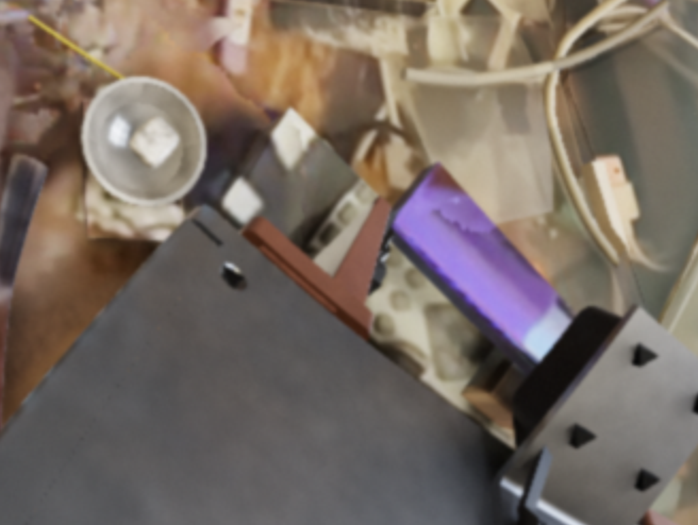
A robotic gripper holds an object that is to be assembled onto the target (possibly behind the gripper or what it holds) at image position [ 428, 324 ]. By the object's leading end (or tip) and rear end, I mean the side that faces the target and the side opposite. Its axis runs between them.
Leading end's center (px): [479, 281]
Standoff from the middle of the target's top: 0.0242 m
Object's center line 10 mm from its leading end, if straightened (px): [501, 276]
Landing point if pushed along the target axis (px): [432, 291]
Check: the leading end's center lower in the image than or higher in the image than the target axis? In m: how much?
Higher, 0.0103 m
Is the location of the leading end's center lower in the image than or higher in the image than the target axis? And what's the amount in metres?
Higher, 0.0103 m
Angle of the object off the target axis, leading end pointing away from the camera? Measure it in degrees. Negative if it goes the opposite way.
+5
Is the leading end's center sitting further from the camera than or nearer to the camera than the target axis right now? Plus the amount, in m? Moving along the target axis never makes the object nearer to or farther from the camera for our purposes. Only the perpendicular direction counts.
Further, 0.0040 m
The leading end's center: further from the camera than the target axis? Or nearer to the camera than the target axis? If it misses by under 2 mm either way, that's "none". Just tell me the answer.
Further
